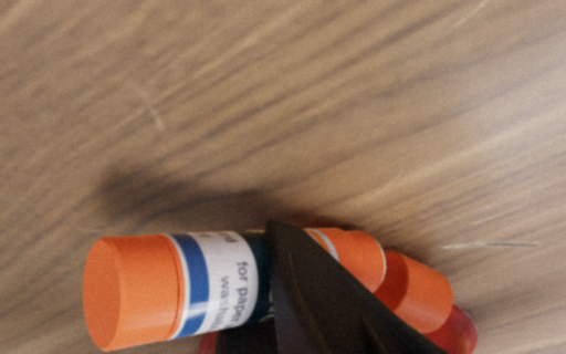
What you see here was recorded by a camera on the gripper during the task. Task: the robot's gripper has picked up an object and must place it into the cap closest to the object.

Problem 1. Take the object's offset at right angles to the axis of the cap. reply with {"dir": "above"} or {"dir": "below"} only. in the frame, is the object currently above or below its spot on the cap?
{"dir": "above"}
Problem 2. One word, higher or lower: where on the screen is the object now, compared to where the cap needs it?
higher
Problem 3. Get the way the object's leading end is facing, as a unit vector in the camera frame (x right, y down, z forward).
[0.75, 0.05, 0.66]
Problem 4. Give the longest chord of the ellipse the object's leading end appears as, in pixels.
58 px
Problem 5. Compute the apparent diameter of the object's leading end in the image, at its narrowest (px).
44 px
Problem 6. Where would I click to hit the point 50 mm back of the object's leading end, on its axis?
(255, 275)
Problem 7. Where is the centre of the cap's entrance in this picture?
(382, 283)
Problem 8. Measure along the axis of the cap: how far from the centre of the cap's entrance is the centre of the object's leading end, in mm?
12.4 mm
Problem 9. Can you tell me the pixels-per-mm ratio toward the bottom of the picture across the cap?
2.7
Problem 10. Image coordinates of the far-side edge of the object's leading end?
(342, 255)
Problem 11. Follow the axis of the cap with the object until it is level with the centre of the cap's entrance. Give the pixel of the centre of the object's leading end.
(387, 272)
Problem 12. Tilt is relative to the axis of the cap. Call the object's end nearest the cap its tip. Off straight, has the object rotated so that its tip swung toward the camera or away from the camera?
Away from the camera
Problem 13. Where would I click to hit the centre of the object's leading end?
(364, 262)
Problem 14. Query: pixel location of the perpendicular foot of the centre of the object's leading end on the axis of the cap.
(358, 273)
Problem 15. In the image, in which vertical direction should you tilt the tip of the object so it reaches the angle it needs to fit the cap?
Down
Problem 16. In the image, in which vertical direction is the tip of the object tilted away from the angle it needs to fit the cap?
Up
